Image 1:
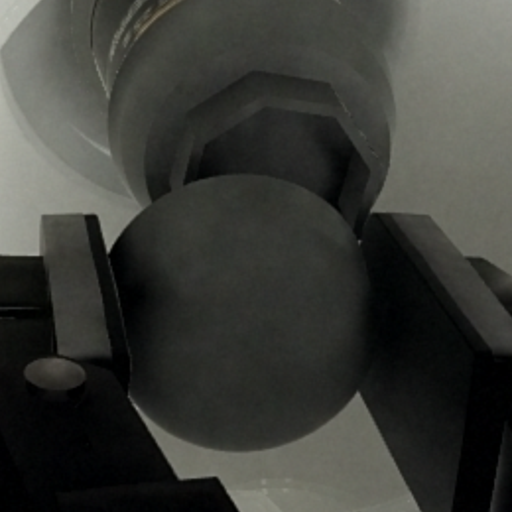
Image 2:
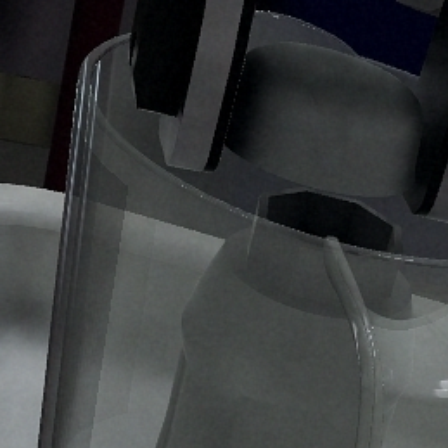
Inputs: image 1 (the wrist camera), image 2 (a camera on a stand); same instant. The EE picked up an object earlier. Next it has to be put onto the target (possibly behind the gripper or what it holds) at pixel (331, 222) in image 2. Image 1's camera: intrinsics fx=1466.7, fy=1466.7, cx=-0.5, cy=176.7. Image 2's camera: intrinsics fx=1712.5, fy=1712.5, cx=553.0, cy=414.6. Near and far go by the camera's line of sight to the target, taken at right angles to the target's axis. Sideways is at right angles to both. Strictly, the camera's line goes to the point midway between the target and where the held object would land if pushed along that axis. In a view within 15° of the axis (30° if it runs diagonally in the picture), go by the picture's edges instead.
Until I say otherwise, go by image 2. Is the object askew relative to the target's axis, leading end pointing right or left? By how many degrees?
left, 1°
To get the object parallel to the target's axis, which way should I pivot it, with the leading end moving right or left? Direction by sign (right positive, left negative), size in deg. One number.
+1
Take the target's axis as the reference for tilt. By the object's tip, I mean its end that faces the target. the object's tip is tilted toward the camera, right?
yes
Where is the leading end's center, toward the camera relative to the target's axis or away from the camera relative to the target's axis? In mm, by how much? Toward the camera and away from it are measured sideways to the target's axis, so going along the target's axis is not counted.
toward, 9 mm
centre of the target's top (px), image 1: (279,189)
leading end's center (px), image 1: (232,299)
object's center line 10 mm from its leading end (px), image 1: (248,343)
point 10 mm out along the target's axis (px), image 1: (294,226)
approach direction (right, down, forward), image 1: [0.00, -0.42, 0.91]
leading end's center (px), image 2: (314,150)
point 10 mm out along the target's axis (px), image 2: (346,165)
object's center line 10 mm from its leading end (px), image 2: (332,88)
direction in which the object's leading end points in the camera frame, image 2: [-0.32, 0.85, 0.43]
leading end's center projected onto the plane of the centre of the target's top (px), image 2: (292,235)
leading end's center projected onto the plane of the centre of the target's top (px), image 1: (214,241)
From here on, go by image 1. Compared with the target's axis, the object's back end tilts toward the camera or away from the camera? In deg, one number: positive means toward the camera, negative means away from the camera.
+1
